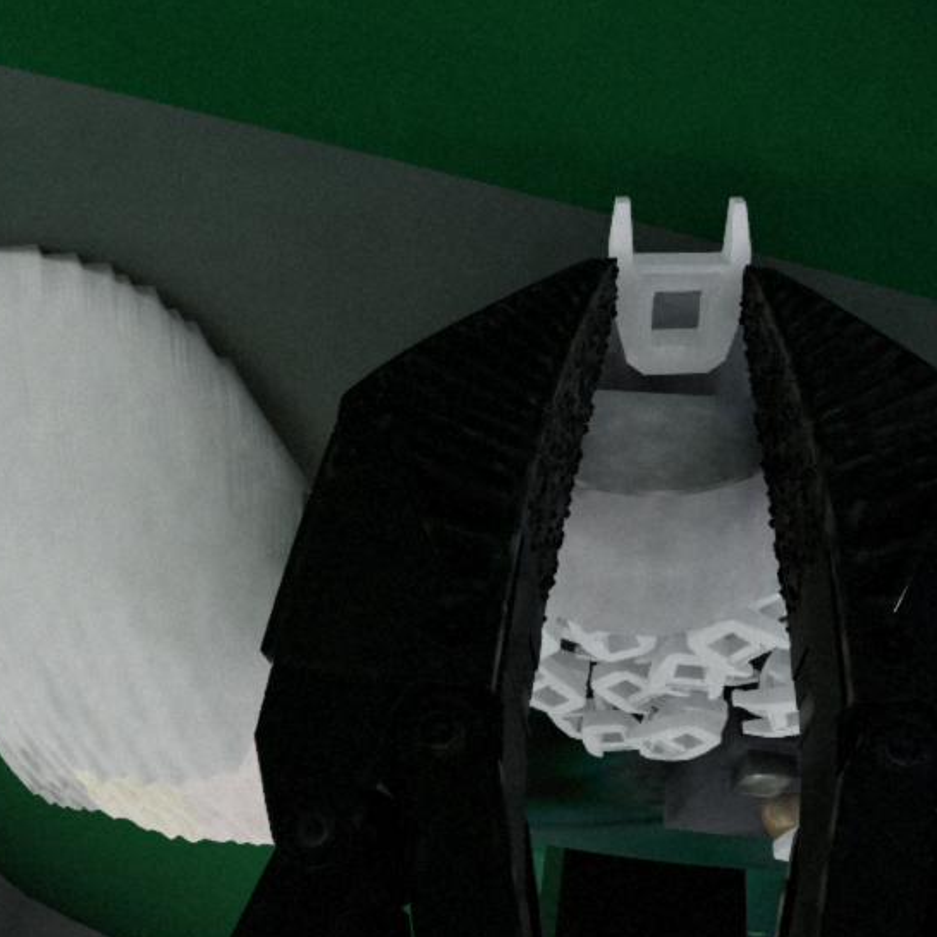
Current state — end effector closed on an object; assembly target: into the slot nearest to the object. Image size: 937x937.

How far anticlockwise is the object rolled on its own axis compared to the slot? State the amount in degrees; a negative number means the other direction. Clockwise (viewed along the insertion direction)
10

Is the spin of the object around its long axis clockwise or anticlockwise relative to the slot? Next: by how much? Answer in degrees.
anticlockwise, 10 degrees

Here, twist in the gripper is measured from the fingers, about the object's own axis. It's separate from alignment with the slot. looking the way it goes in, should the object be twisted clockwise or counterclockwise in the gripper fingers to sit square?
clockwise

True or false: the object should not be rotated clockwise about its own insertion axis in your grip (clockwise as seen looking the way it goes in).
False

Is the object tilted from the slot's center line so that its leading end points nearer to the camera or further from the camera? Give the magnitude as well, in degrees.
nearer, 7 degrees

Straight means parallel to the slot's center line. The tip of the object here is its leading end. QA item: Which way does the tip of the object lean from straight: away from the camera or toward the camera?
The tip leans 7° toward the camera.
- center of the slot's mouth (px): x=647, y=373
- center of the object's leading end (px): x=673, y=366
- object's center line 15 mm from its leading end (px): x=677, y=287
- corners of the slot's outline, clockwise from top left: x=576, y=350, x=722, y=359, x=723, y=396, x=568, y=387
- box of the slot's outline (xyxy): [568, 350, 723, 396]
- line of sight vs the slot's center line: 54 degrees
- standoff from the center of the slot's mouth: 2 mm
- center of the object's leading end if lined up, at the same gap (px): x=647, y=364
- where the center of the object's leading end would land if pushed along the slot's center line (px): x=673, y=375
